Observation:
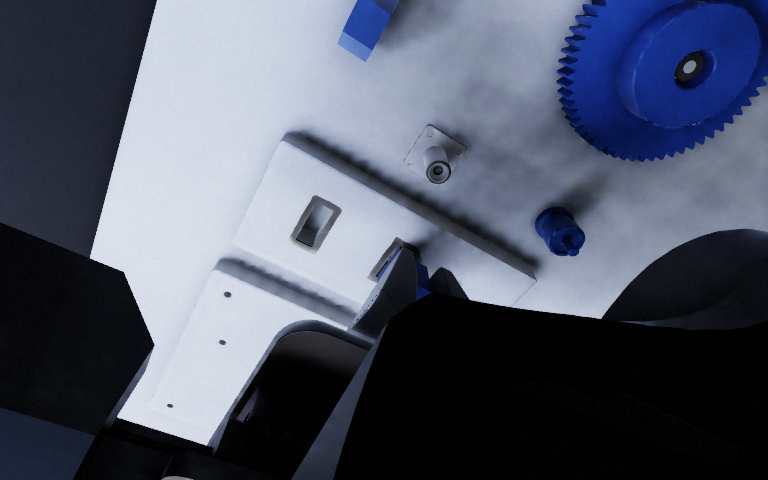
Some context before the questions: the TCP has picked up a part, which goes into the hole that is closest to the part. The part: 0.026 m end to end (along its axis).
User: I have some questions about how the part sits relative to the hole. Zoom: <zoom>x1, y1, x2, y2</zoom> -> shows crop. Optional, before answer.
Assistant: <zoom>360, 210, 460, 310</zoom>
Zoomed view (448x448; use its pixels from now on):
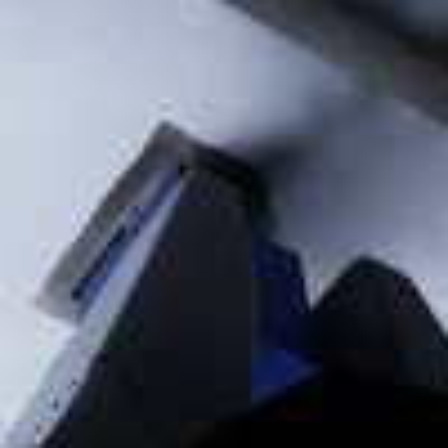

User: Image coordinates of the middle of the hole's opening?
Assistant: [165, 250]

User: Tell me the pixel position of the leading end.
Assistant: [165, 248]

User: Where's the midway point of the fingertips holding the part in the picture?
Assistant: [242, 258]

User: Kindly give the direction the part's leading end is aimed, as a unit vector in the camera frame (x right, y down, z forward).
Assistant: [-0.01, -0.48, 0.88]

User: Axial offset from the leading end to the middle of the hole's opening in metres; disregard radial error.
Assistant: 0.002 m

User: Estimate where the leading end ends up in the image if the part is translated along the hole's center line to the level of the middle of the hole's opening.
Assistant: [165, 232]

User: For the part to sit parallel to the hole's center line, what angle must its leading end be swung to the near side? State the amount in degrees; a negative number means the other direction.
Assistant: 3

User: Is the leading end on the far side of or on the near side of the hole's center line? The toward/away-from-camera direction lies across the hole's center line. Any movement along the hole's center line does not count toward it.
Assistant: Near side

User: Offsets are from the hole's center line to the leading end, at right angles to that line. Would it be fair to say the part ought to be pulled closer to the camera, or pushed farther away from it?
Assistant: pushed

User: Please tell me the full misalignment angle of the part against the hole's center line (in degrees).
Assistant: 4°
